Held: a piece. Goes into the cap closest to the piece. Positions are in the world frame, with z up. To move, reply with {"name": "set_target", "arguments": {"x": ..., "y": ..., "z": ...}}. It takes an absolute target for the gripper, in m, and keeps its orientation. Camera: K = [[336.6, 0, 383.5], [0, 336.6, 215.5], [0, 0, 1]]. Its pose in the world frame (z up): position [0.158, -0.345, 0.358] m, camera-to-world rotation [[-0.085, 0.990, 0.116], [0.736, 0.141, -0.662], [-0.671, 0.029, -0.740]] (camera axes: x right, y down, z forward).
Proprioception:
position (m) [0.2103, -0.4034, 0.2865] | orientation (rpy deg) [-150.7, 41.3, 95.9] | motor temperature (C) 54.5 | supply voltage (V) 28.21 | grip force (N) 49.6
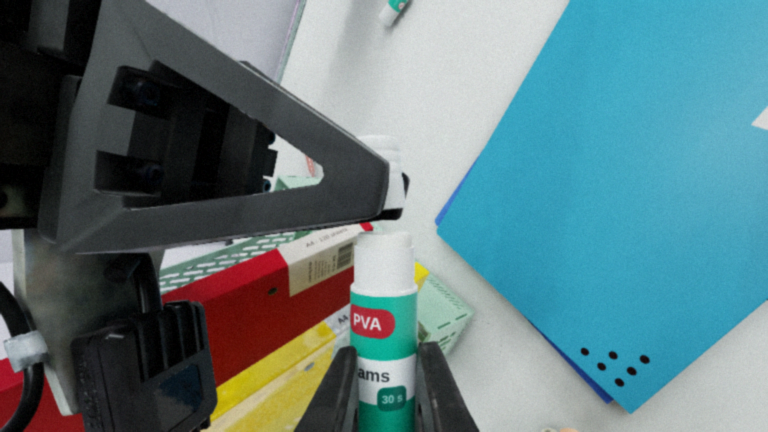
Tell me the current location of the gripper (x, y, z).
[0.2103, -0.4034, 0.2865]
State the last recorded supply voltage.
28.21 V
